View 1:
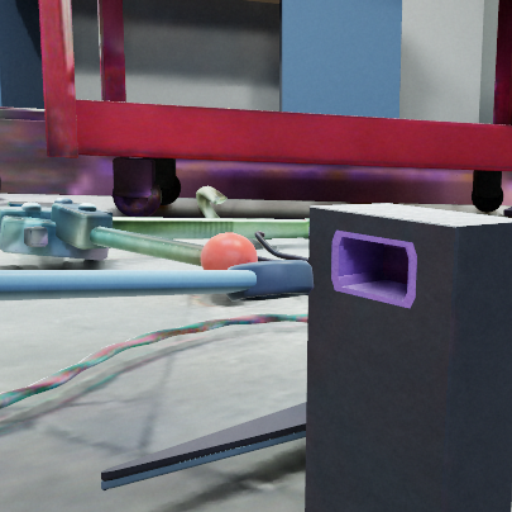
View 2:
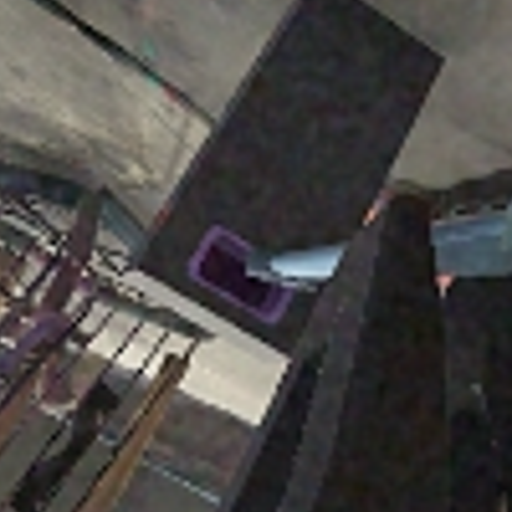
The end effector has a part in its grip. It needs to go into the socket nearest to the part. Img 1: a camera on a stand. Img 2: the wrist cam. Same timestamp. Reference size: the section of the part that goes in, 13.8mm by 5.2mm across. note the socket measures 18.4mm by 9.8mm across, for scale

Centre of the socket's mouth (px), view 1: (371, 267)
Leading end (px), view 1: (302, 280)
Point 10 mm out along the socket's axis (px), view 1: (330, 273)
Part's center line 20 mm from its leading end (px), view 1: (198, 282)
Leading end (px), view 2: (276, 268)
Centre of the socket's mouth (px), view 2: (244, 275)
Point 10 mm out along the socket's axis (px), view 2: (258, 270)
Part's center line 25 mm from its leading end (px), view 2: (309, 265)
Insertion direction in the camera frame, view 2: [-0.43, 0.28, 0.86]
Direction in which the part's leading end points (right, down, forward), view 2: [-0.34, 0.23, 0.91]
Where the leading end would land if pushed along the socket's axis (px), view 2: (253, 274)
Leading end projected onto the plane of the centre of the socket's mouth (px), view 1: (365, 272)

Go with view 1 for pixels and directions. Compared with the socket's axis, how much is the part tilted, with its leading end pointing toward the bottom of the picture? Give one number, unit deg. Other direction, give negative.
5

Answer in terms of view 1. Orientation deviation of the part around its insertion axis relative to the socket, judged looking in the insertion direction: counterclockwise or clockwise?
counterclockwise

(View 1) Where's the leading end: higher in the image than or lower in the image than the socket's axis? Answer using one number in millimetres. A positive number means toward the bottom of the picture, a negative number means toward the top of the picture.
0.6

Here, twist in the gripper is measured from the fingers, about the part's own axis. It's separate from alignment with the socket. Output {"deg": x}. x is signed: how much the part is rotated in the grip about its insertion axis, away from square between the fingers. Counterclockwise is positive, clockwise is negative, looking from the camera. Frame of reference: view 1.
{"deg": 5}

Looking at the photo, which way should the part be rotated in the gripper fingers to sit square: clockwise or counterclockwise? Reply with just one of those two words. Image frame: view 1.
clockwise

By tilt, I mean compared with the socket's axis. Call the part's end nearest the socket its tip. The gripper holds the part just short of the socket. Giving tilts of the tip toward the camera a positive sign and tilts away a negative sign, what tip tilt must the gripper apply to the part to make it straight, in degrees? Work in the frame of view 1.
+4°

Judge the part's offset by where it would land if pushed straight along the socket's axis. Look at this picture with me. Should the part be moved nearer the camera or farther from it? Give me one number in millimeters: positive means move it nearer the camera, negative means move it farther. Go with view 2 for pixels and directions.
+1.9 mm

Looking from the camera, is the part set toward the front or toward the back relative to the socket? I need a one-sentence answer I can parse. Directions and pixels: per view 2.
It is set toward the back.
